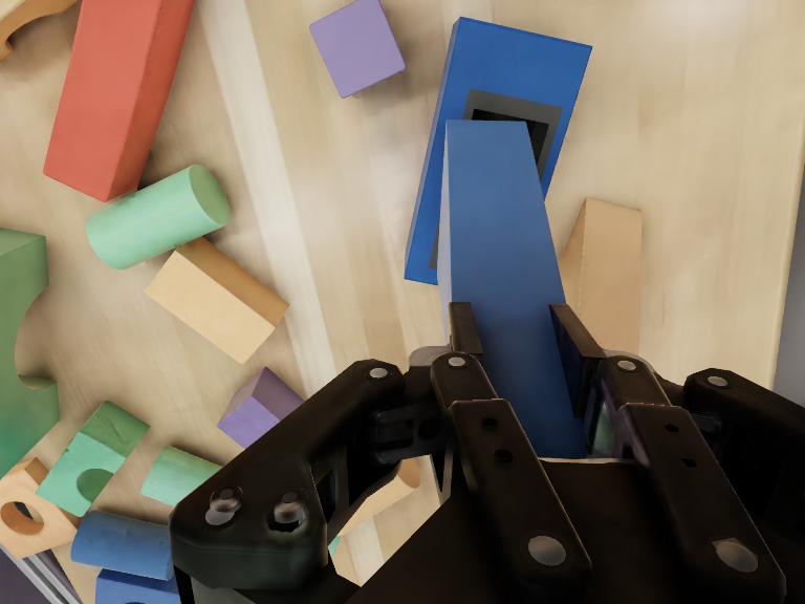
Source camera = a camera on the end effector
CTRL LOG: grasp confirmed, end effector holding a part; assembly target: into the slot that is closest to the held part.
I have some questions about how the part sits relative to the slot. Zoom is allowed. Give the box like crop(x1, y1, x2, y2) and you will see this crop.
crop(260, 110, 670, 520)
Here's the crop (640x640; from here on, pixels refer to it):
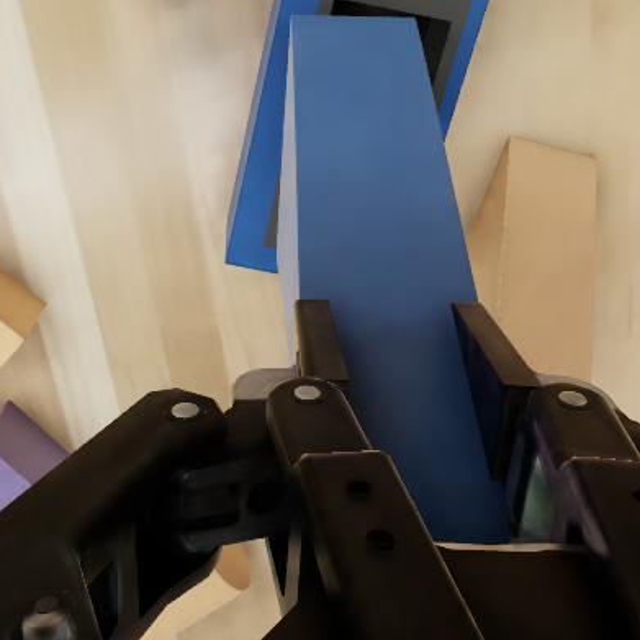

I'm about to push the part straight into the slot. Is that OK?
No. Turn the part 9° clockwise, as seen from its back end. Shift the part 9.5 mm to the right. Then guide it straight in.
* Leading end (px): [341, 144]
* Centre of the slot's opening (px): [361, 129]
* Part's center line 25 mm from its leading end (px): [351, 163]
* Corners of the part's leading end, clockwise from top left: [290, 13], [415, 17], [386, 261], [275, 257]
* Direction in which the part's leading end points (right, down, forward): [0.02, -0.38, 0.92]

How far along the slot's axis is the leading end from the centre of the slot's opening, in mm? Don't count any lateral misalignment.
Hard to tell when looking along the axis: about 0 to 29 mm. A look from the side would help.
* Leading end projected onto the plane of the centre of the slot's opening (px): [333, 127]
